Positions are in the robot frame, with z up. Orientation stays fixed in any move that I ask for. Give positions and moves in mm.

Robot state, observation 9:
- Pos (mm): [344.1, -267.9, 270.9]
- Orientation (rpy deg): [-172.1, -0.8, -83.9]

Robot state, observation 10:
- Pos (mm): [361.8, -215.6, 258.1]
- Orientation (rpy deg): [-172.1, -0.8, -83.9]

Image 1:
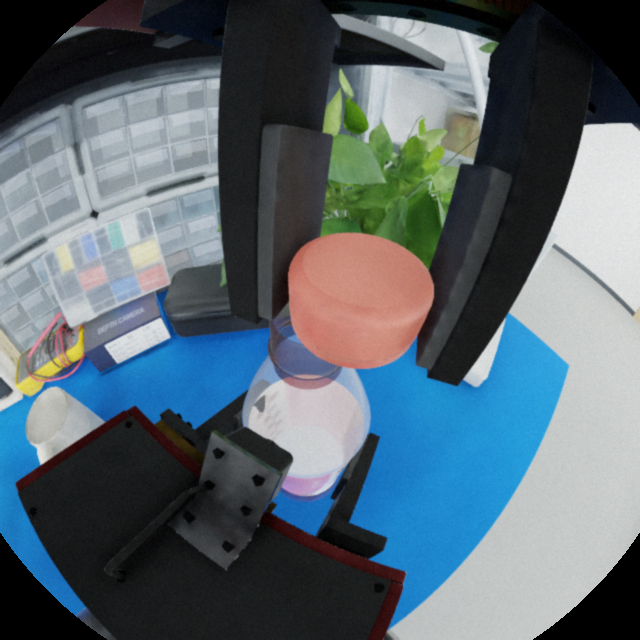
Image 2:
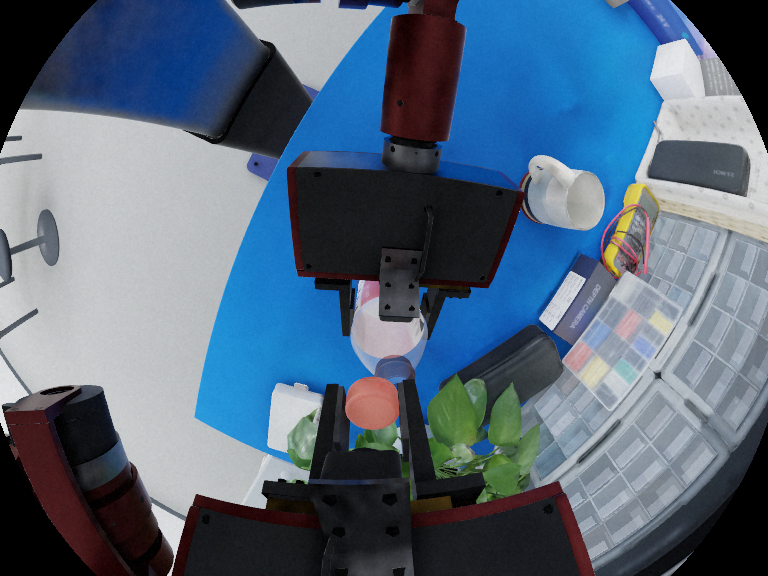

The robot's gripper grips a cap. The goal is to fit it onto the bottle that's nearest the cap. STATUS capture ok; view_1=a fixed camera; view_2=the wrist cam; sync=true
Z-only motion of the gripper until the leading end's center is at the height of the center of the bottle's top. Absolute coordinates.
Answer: [361.8, -215.6, 242.9]
